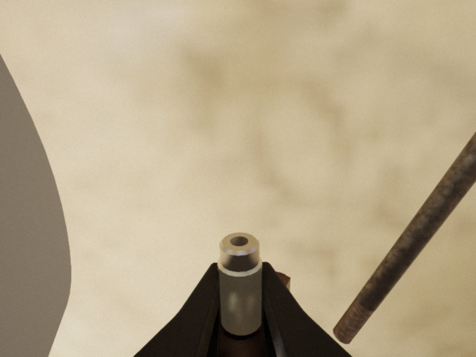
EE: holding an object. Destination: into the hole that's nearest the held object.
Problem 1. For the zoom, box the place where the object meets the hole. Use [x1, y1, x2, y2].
[110, 157, 310, 357]
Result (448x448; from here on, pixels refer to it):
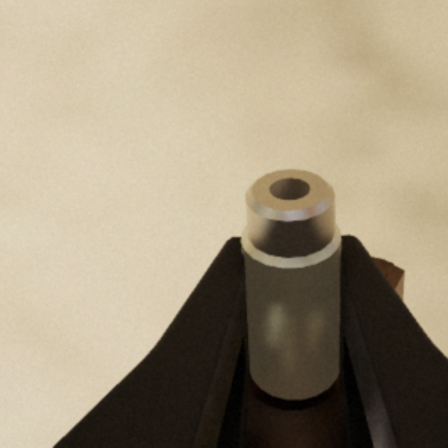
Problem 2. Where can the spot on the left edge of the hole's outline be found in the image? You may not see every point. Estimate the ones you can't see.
(241, 367)
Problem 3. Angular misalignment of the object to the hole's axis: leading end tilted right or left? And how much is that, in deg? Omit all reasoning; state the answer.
right, 0.8°
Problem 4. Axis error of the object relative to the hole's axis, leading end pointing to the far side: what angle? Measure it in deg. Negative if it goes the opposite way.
-0.1
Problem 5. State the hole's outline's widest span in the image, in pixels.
102 px
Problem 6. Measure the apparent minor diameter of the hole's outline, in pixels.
81 px
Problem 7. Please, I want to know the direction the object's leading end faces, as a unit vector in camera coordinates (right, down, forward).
[0.03, 0.94, 0.34]
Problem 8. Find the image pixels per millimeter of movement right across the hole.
6.0
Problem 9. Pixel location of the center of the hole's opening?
(292, 366)
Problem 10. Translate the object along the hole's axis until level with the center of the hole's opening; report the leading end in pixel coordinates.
(295, 376)
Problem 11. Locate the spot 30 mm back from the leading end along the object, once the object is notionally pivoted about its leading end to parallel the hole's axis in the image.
(293, 212)
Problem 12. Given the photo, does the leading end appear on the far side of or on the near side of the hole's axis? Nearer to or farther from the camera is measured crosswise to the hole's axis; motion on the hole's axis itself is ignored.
near side
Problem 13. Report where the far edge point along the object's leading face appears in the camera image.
(294, 338)
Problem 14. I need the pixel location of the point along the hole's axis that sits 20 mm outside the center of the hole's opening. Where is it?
(291, 266)
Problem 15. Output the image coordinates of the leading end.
(295, 370)
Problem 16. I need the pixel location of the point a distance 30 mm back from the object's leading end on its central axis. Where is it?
(290, 212)
